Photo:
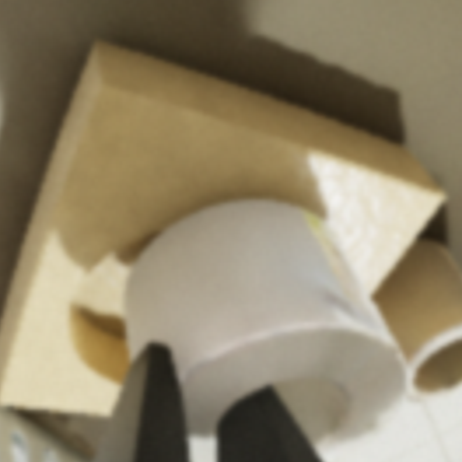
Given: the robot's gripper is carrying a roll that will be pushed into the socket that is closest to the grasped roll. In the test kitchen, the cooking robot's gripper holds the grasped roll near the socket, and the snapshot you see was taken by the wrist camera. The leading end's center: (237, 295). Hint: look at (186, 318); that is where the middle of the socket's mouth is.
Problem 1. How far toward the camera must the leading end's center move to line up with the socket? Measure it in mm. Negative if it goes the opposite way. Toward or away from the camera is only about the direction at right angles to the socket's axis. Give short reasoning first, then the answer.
Leading end at (237, 295), socket at (186, 318)
Gap along the axis ≈ 3.4 mm
Pushed straight in, it lands at (234, 286)
Its miss has a component of 16.0 px toward the camera
Scale that way ≈ 2.51 px/mm
Offset = 16.0 / 2.51 = 6.4 mm
Final answer: -6.4
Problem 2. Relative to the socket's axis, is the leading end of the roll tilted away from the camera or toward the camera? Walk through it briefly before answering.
If it were straight, the roll would be seen about 48° from end-on
It's seen about 45° from end-on
Its rear end leans 48 - 45 = 3° toward the camera, so its leading end points away from the camera
Final answer: Away
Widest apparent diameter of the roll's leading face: 228 px
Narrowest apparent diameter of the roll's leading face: 163 px
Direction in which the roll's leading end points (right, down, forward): [-0.27, -0.65, 0.71]
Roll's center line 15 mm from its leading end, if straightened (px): (252, 338)
